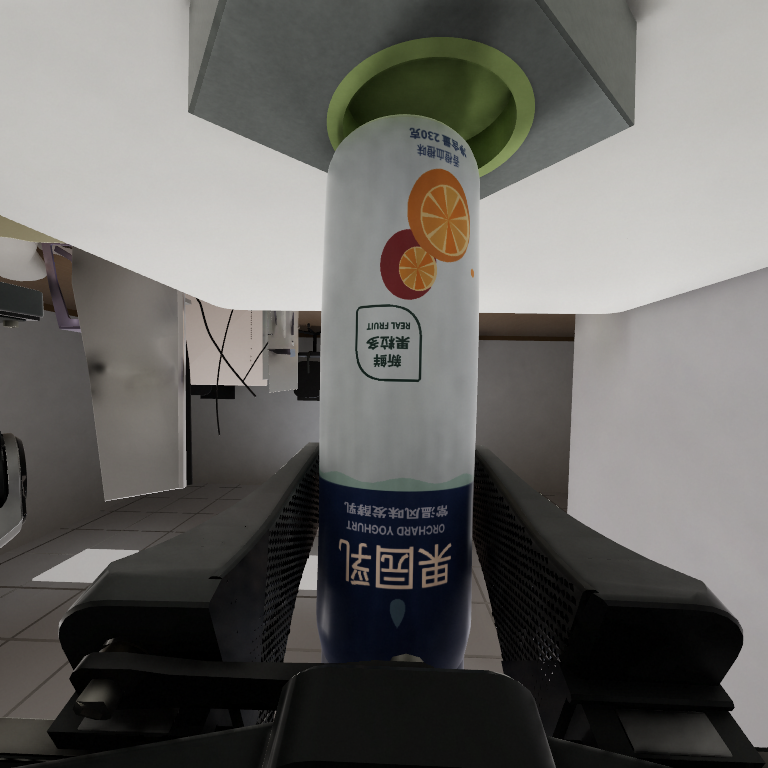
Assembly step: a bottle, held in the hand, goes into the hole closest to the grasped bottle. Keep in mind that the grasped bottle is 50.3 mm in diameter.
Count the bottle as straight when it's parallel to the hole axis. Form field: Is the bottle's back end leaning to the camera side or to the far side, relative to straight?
The back end leans 4.5° to the camera side.
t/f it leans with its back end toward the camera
true
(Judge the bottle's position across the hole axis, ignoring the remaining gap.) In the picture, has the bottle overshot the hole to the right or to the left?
It has overshot to the left.
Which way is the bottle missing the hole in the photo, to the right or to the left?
It's missing it to the left.
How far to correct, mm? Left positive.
-7.7 mm
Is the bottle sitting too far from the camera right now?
Yes
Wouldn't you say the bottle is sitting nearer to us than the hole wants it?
No
